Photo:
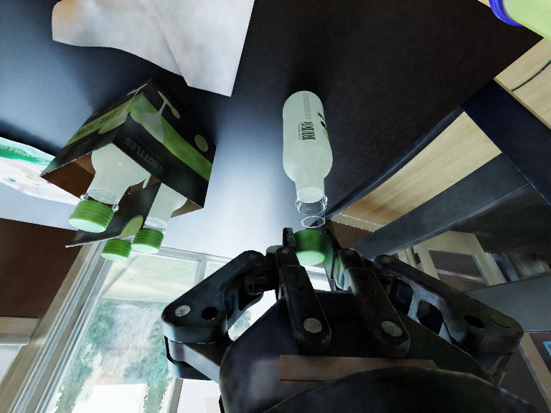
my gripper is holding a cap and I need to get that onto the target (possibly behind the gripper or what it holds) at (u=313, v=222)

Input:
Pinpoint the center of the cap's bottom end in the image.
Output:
(306, 237)

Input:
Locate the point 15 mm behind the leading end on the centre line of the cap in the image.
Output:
(308, 255)

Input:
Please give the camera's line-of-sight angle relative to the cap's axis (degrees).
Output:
59 deg

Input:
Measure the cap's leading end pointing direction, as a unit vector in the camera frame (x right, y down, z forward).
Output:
[0.02, -0.77, 0.64]

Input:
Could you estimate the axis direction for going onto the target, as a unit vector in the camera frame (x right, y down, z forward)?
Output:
[0.01, -0.83, 0.56]

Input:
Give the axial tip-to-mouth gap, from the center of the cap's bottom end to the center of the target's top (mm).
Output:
13.9 mm

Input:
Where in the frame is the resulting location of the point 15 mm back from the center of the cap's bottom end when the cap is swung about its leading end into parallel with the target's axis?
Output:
(308, 256)

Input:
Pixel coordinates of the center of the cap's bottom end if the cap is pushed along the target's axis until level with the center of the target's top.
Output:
(305, 222)

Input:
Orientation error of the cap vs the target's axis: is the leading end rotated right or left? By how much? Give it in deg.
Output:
Left, 1 deg

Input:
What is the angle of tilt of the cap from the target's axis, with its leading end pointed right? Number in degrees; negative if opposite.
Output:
-1

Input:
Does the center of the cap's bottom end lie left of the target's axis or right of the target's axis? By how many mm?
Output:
Left, 6.2 mm

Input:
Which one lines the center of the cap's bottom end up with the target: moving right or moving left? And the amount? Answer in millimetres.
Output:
Right, 6.2 mm

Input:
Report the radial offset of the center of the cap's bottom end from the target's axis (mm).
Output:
6.2 mm
